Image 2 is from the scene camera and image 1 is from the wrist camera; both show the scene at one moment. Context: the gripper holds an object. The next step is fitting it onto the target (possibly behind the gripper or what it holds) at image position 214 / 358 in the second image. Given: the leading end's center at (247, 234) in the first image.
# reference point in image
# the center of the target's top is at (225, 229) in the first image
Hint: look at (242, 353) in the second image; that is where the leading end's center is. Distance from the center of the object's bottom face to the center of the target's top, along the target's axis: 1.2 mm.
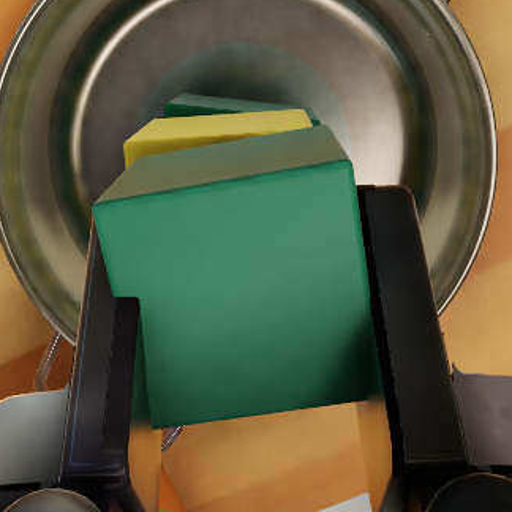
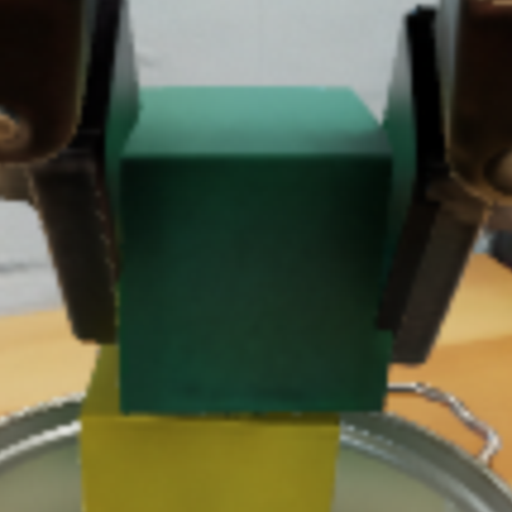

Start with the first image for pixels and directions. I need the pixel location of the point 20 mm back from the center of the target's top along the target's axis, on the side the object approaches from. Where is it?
(217, 270)
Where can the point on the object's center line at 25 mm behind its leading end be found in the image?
(242, 292)
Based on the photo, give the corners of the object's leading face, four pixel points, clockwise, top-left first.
(133, 157), (328, 122), (355, 307), (173, 335)
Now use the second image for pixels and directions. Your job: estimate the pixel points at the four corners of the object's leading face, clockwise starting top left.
(121, 302), (341, 300), (386, 415), (119, 418)
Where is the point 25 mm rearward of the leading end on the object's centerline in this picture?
(247, 151)
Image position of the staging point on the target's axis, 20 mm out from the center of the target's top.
(217, 201)
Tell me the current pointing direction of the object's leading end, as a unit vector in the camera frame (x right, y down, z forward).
[0.05, 0.84, 0.54]
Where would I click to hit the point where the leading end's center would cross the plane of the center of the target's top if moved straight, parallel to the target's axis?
(242, 362)
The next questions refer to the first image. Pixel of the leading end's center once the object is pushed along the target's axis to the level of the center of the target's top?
(247, 232)
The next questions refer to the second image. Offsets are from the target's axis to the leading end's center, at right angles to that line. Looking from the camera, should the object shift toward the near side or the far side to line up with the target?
Far side
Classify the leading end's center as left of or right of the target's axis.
Right
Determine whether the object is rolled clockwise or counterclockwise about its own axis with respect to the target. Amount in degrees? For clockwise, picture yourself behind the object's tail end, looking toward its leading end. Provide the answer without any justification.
Counterclockwise, 6.4°
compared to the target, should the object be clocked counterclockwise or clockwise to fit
clockwise
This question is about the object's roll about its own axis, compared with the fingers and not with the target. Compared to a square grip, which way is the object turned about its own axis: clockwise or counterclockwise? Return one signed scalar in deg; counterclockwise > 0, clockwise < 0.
7.3
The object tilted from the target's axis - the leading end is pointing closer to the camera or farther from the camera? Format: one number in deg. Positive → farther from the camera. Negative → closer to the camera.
0.7
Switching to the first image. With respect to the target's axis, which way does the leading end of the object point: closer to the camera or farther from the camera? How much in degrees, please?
Closer, 0.7°
